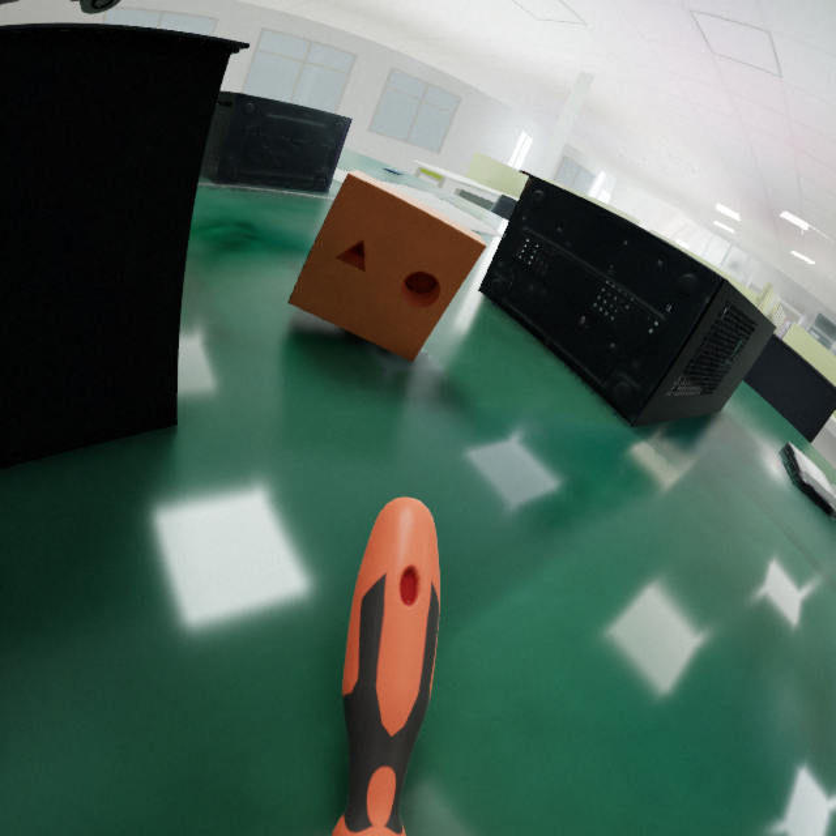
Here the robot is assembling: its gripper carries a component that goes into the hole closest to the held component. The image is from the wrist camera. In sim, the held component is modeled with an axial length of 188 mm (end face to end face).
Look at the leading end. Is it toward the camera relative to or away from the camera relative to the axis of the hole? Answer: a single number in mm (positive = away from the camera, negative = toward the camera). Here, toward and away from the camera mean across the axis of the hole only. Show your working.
Leading end at x=408, y=499, hole at x=420, y=289
Gap along the axis ≈ 196.8 mm
Pushed straight in, it lands at x=417, y=289
Its miss has a component of 0.3 px toward the camera
Scale that way ≈ 1.34 px/mm
Offset = 0.3 / 1.34 = 0.2 mm
=> -0.2

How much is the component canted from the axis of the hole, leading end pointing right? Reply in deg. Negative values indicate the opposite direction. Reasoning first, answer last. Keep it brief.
Leading end at x=408, y=499
50 mm back along its center line: x=390, y=661
If it were straight, that would be at x=402, y=649
The difference has a component of 13.2 px left
At about 3.97 px/mm, that's 13.2 / 3.97 = 3.3 mm
Its tail end leans asin(3.3 / 50) = 4° that way, so its leading end points right
=> 4

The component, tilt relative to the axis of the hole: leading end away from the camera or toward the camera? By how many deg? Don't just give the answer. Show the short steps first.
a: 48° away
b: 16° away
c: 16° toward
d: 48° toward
If it were straight, the component would be seen about 47° from end-on
It's seen about 63° from end-on
Its tail end leans 63 - 47 = 16° away from the camera, so its leading end points toward the camera
=> c

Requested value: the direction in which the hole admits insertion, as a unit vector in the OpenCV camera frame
[0.01, -0.59, 0.81]
